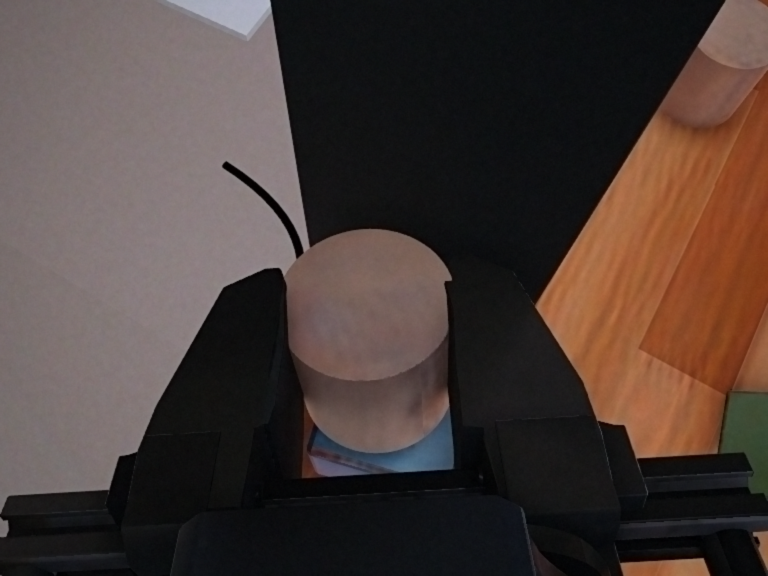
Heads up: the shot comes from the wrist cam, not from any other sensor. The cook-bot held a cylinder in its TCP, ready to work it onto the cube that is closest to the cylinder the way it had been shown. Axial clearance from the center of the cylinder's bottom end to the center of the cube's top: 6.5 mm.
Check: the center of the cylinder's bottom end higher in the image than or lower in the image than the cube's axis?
higher
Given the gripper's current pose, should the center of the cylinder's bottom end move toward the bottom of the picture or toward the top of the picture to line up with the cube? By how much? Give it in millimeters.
down, 2 mm
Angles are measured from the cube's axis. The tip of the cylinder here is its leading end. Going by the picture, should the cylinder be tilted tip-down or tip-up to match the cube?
tip-up
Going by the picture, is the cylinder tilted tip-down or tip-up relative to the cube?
tip-down
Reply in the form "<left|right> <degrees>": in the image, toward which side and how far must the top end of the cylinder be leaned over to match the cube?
right 5
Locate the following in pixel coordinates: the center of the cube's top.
x=397, y=401
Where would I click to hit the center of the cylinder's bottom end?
x=378, y=382
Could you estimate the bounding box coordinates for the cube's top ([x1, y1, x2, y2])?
[303, 314, 487, 496]
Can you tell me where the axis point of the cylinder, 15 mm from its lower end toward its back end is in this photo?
x=372, y=344
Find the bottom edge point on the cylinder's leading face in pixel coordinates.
x=376, y=453
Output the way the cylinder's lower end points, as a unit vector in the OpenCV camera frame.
[0.06, 0.56, 0.83]
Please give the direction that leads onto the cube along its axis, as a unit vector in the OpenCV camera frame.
[-0.03, 0.37, 0.93]
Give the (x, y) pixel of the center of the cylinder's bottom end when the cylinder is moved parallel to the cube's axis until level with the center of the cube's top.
x=377, y=390
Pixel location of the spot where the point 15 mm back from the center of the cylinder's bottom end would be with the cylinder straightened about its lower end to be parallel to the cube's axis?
x=379, y=360
